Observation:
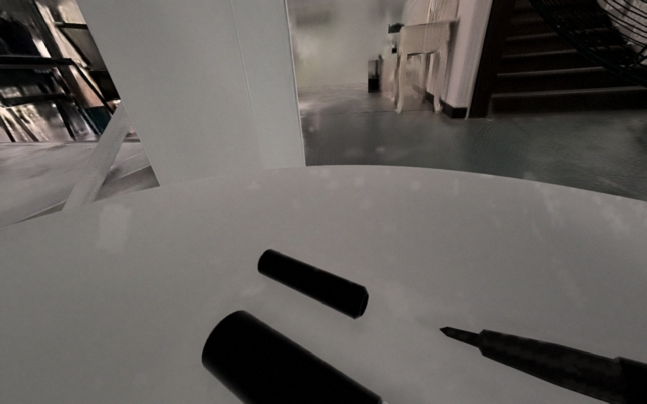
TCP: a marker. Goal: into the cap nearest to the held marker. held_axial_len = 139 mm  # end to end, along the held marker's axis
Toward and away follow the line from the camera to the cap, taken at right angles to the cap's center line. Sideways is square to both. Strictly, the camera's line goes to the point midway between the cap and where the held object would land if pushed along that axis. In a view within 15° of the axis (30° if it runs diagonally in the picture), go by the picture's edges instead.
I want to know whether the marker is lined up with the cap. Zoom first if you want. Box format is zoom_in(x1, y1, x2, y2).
zoom_in(300, 64, 640, 404)
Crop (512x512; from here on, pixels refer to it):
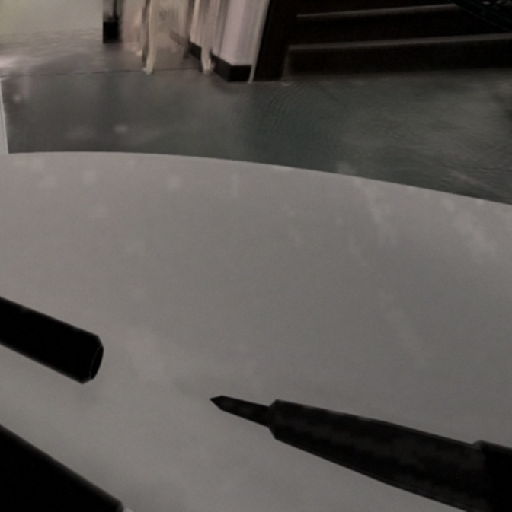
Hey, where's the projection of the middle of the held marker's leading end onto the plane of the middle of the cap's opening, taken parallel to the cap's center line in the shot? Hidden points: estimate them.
(100, 352)
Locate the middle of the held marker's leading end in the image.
(209, 398)
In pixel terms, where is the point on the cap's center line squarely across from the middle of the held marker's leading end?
(206, 410)
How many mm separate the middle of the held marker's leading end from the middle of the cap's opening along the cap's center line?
20.8 mm
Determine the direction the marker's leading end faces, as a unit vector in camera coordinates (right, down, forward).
[-0.79, 0.00, 0.61]
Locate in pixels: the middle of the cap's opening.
(96, 362)
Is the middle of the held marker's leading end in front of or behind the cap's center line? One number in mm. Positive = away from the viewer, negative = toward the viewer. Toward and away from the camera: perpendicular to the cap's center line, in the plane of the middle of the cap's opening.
0.5
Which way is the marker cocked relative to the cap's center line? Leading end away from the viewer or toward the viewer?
Away
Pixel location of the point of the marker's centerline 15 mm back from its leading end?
(314, 430)
